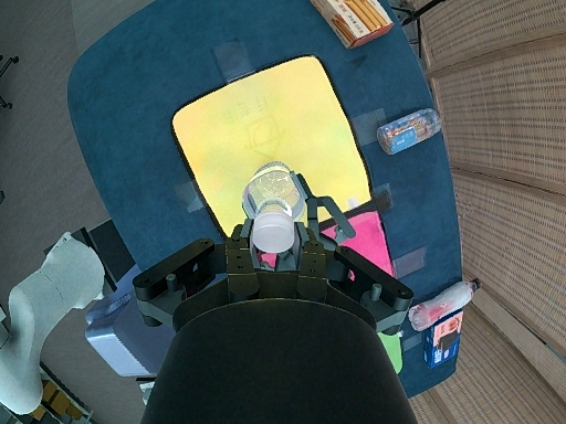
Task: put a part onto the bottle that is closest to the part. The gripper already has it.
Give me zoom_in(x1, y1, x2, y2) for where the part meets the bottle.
zoom_in(210, 180, 330, 300)
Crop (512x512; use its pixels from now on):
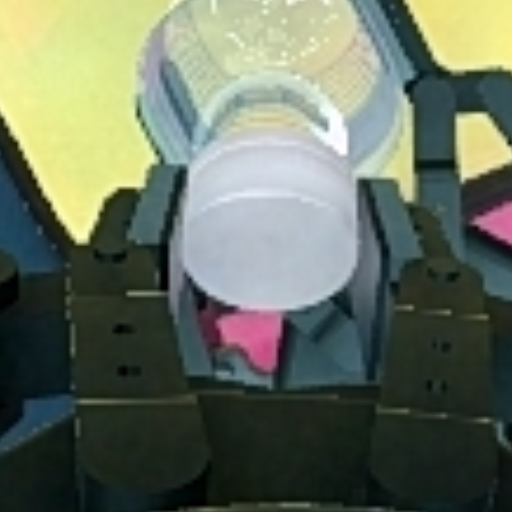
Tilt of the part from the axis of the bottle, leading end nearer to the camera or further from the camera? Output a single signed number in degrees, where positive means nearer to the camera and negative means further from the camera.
25
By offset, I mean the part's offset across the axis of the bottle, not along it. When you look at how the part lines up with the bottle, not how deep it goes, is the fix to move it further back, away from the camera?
No
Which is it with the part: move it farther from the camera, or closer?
Move it closer to the camera, 1.9 mm.
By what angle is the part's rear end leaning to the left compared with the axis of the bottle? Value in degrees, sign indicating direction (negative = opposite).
1
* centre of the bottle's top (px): (268, 167)
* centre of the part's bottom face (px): (271, 190)
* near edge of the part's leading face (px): (270, 125)
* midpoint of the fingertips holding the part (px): (270, 234)
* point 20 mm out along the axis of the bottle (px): (268, 202)
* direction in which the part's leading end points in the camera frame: [-0.01, -0.66, 0.75]
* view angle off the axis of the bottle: 18°
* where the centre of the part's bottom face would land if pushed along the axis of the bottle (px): (271, 177)
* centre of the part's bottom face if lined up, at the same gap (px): (268, 180)
